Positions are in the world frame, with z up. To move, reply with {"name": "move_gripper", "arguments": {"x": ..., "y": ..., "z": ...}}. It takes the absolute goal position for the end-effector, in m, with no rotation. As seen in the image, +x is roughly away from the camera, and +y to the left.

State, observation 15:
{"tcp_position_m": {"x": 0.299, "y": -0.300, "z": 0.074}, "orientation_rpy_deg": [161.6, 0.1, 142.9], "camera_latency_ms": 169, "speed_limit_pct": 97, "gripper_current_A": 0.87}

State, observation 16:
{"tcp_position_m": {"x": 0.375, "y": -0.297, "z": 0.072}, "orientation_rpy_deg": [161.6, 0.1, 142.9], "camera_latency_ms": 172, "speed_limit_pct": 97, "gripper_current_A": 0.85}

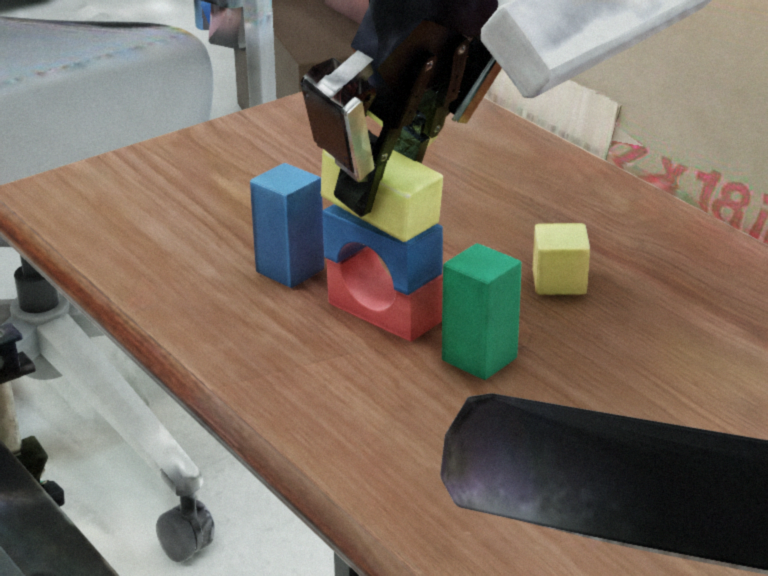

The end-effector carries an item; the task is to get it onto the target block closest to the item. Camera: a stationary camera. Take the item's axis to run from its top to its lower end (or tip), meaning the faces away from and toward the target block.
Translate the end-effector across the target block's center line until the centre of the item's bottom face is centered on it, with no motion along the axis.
{"name": "move_gripper", "arguments": {"x": 0.374, "y": -0.298, "z": 0.072}}

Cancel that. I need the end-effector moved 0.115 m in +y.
{"name": "move_gripper", "arguments": {"x": 0.375, "y": -0.182, "z": 0.072}}
